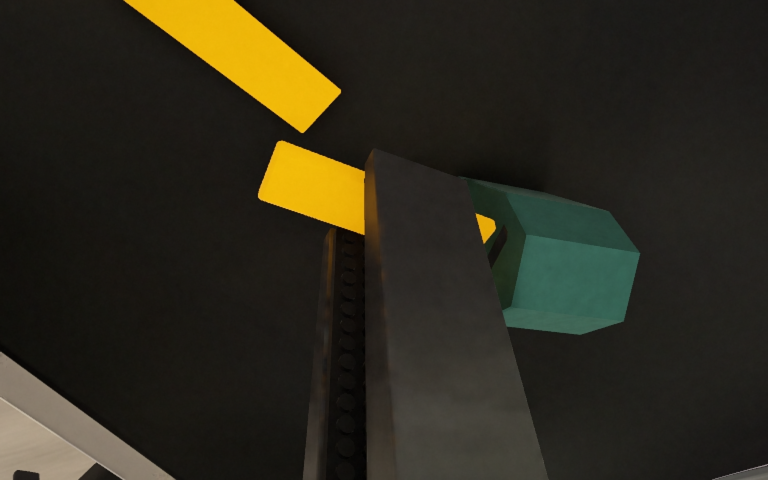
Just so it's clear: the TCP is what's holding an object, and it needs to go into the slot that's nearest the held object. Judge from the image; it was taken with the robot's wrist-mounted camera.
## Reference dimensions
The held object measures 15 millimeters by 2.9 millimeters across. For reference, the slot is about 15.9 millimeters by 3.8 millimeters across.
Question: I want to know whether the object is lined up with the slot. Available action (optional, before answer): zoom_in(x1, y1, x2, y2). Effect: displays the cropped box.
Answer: zoom_in(230, 70, 590, 430)
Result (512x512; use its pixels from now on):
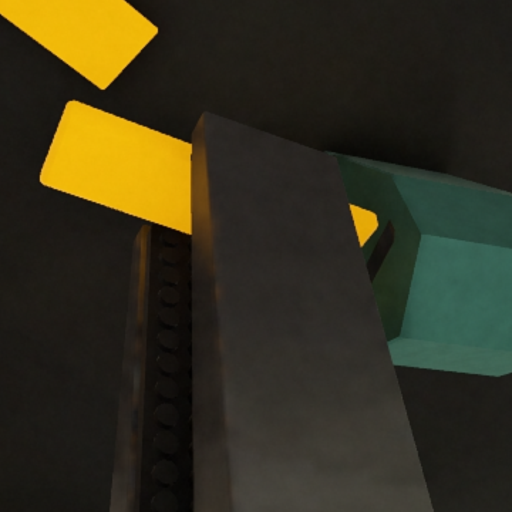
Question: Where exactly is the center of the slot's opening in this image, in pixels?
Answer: x=371, y=268
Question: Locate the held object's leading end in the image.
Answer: x=355, y=251
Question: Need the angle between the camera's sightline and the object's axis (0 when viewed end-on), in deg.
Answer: 64
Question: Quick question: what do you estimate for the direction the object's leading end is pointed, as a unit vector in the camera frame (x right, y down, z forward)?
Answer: [0.91, 0.31, 0.28]
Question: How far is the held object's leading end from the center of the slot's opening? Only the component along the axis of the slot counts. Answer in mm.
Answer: 3.5 mm
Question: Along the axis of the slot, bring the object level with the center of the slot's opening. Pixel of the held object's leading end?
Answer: x=374, y=254
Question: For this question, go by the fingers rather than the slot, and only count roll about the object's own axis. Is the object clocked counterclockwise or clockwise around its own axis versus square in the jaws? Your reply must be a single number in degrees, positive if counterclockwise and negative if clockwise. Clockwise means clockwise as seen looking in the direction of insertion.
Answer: 2
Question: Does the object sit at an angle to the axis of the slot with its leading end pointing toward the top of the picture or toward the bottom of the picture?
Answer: down
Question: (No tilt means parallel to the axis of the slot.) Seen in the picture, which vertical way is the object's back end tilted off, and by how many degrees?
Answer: Up, 10°
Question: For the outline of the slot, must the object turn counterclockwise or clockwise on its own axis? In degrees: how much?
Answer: 7° counterclockwise
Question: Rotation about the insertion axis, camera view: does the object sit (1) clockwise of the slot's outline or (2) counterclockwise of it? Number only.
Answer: 1
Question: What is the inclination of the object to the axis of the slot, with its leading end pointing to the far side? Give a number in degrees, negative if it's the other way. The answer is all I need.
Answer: 1
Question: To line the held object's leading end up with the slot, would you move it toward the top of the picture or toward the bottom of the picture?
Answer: down
